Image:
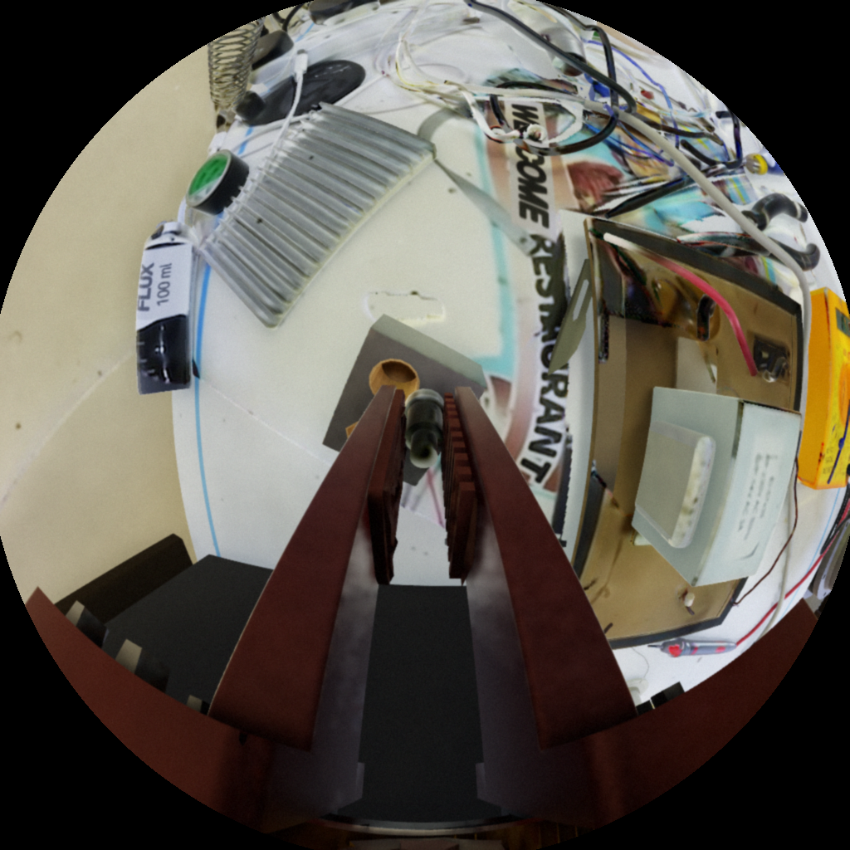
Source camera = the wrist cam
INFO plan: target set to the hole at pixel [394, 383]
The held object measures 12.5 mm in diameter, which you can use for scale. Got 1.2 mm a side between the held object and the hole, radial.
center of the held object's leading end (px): (424, 405)
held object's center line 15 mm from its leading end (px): (424, 429)
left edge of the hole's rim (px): (371, 377)
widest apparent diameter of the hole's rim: 47 px
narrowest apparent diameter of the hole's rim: 42 px
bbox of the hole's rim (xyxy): [371, 360, 417, 403]
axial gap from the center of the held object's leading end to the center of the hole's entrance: 2.6 mm
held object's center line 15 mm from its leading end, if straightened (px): (420, 432)
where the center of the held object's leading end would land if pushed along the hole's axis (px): (425, 401)
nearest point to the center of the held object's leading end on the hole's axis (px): (392, 386)
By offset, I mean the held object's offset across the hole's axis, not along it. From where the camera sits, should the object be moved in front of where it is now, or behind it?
in front
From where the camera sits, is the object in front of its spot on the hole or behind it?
behind
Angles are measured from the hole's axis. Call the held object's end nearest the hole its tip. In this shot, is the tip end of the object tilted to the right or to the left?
It's tilted to the left.
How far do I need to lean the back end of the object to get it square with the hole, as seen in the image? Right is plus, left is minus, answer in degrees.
-2.8°
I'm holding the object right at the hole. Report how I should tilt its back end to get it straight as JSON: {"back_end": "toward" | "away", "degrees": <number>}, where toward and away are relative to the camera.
{"back_end": "away", "degrees": 3.8}
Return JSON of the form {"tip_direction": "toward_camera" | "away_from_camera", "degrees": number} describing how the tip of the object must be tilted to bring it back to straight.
{"tip_direction": "toward_camera", "degrees": 3.8}
